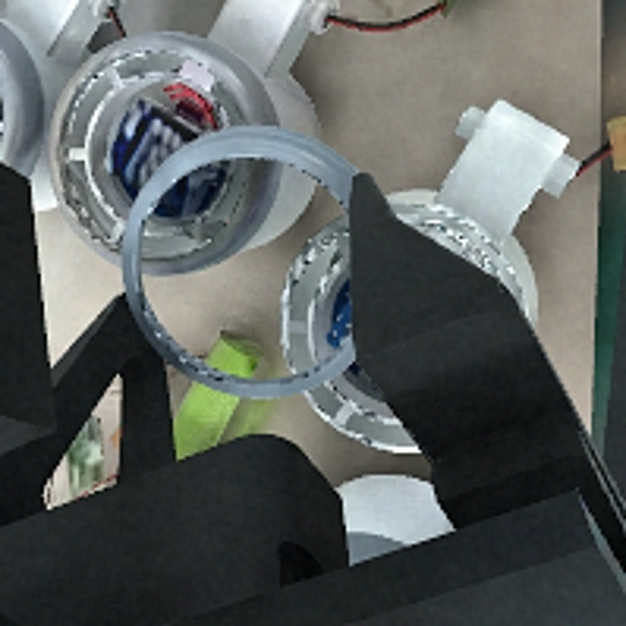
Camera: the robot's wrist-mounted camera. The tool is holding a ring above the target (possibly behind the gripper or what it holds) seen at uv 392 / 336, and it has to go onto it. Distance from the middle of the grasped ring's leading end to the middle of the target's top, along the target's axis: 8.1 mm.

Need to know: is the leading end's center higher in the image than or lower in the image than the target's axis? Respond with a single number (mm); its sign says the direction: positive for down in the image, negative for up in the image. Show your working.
Leading end at (258, 258), target at (392, 336)
Gap along the axis ≈ 8.1 mm
Pushed straight on, it lands at (270, 253)
Its miss has a component of 74.4 px up in the image
Scale that way ≈ 4.39 px/mm
Offset = 74.4 / 4.39 = 16.9 mm
Answer: -16.9
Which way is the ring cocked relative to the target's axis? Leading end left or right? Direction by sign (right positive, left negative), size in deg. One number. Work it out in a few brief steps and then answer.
Leading end at (258, 258)
10 mm back along its center line: (250, 271)
If it were straight, that would be at (243, 265)
The difference has a component of 6.6 px right
At about 4.44 px/mm, that's 6.6 / 4.44 = 1.5 mm
Its back end leans asin(1.5 / 10) = 9° that way, so its leading end points left
Answer: -9
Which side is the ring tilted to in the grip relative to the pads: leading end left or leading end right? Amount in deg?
1° left
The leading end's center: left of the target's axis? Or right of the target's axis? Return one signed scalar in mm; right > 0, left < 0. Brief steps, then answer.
Leading end at (258, 258), target at (392, 336)
Gap along the axis ≈ 8.1 mm
Pushed straight on, it lands at (270, 253)
Its miss has a component of 122.8 px left
Scale that way ≈ 4.3 px/mm
Offset = 122.8 / 4.3 = 28.6 mm
Answer: -28.6
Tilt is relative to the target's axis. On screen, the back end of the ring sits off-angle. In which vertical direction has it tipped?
Down
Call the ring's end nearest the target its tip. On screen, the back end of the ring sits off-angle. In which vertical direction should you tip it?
Up
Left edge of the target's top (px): (281, 327)
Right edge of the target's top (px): (514, 345)
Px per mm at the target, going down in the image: 4.5
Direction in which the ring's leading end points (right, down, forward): [0.19, -0.16, 0.97]
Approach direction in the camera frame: [0.33, -0.03, 0.94]
